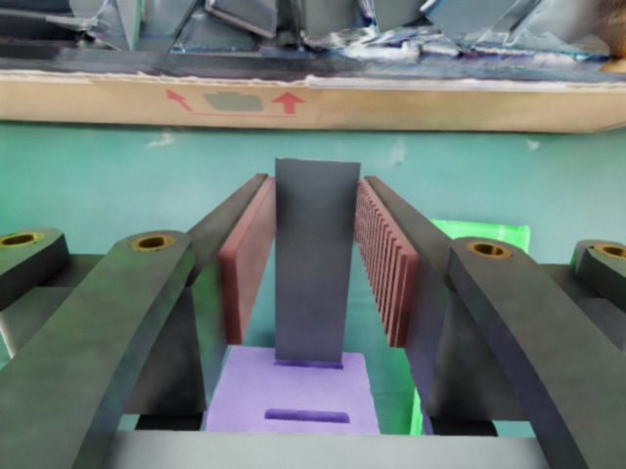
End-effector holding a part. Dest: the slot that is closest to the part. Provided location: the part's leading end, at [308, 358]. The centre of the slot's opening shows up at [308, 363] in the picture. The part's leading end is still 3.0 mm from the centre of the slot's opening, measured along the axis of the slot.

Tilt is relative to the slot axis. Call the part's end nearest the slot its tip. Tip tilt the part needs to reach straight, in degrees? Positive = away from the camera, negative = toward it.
-4°
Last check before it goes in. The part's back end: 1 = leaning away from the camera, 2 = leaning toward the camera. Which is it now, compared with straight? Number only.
2
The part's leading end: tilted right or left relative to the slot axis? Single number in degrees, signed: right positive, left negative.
1
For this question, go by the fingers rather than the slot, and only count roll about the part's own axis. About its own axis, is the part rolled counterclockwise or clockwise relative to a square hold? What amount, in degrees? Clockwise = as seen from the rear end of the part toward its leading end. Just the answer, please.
clockwise, 1 deg
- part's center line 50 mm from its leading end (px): [312, 264]
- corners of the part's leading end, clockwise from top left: [275, 354], [341, 358], [341, 362], [275, 359]
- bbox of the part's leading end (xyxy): [275, 354, 341, 362]
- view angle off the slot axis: 50 deg
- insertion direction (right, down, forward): [-0.07, 0.95, 0.31]
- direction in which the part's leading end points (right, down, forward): [-0.04, 0.92, 0.38]
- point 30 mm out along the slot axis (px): [312, 308]
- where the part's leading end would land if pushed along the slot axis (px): [307, 363]
